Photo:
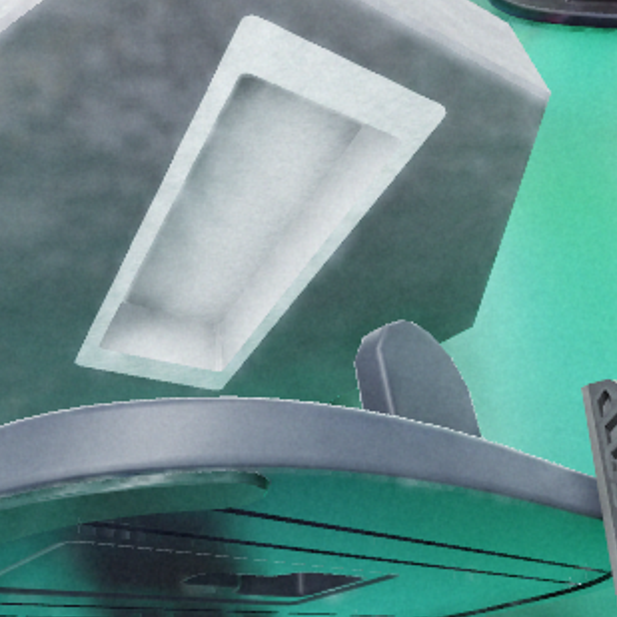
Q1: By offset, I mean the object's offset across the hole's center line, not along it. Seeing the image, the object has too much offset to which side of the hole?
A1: The right

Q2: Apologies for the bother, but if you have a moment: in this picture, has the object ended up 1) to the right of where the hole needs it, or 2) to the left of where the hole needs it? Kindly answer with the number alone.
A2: 1

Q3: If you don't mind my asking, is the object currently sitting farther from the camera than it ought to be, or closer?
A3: farther

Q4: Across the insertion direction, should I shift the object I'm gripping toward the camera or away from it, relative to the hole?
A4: I should shift it toward the camera.

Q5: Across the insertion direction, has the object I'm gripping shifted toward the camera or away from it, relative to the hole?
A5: It has shifted away from the camera.

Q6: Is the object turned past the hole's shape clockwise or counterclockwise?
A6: clockwise

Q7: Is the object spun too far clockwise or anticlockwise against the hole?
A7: clockwise

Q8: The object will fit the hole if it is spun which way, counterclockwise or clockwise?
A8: counterclockwise

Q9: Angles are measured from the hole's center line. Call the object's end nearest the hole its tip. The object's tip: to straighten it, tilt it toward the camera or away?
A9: Away, by 5°.

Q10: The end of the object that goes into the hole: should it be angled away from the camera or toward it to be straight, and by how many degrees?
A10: Away from the camera, 5°
